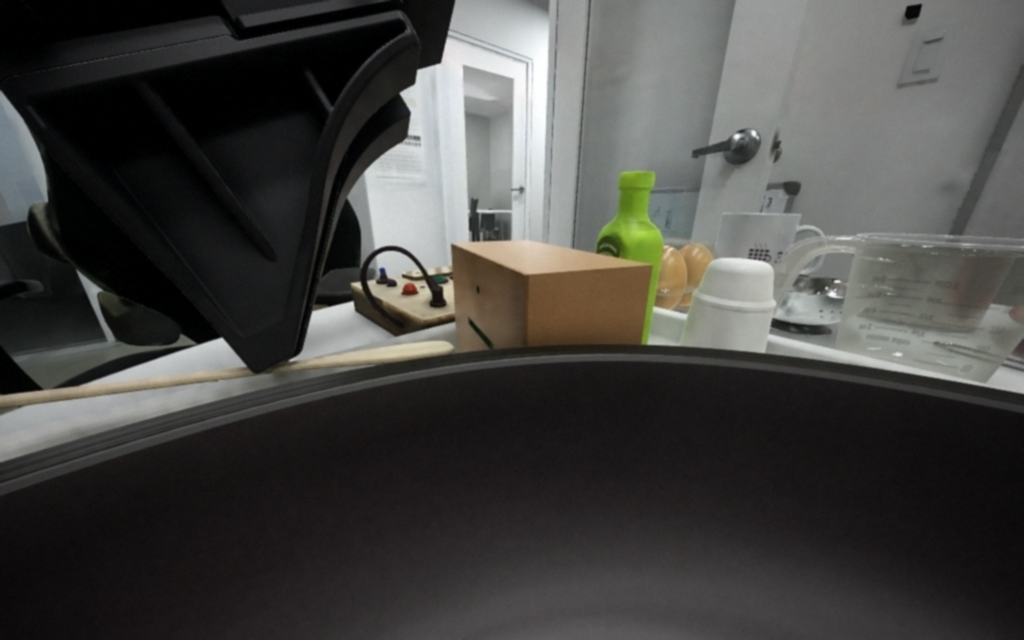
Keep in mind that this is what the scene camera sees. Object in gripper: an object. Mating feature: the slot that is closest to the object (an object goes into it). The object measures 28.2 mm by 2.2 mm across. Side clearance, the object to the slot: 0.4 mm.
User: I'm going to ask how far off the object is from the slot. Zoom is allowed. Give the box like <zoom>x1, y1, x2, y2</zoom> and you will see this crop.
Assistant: <zoom>160, 160, 620, 620</zoom>
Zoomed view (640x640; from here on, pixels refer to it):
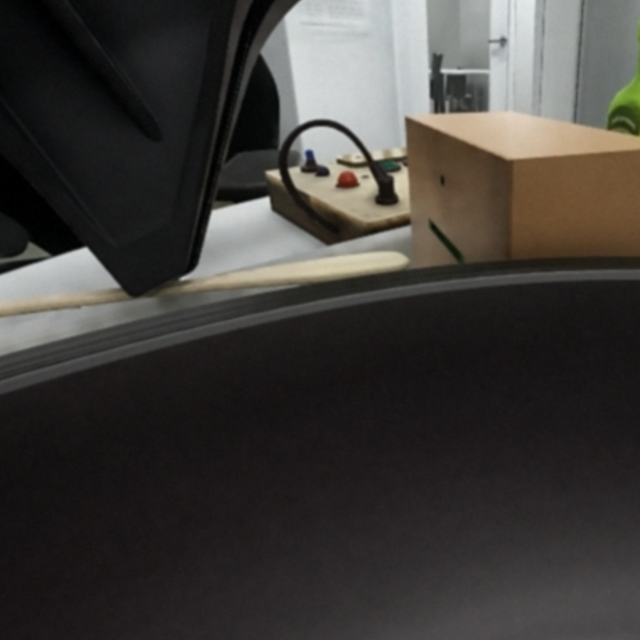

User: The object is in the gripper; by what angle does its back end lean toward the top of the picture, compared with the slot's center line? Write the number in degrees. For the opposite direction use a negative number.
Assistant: 2

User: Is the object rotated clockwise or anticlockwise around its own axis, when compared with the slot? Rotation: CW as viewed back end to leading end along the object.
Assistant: anticlockwise

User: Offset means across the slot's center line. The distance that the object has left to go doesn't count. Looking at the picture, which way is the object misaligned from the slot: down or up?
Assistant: Down

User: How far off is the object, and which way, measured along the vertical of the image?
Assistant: 4.0 mm toward the bottom

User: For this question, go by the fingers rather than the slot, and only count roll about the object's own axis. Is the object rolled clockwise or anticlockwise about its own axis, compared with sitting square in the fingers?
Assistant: clockwise

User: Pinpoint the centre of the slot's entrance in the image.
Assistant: (444, 240)

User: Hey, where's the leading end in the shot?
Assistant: (405, 259)

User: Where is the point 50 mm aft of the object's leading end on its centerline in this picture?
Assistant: (211, 283)

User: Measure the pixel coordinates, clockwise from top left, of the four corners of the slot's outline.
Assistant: (431, 221), (459, 252), (460, 262), (431, 229)

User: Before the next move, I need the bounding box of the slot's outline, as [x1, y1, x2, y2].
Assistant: [431, 221, 460, 262]

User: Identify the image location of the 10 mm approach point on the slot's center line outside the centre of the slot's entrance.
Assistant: (411, 244)

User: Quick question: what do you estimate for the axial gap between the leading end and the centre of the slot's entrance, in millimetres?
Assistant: 12.1 mm

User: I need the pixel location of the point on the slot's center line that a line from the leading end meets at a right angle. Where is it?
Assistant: (404, 245)

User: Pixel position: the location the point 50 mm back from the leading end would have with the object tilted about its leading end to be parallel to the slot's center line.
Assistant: (212, 288)

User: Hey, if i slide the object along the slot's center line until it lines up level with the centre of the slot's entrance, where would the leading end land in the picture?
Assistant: (444, 253)
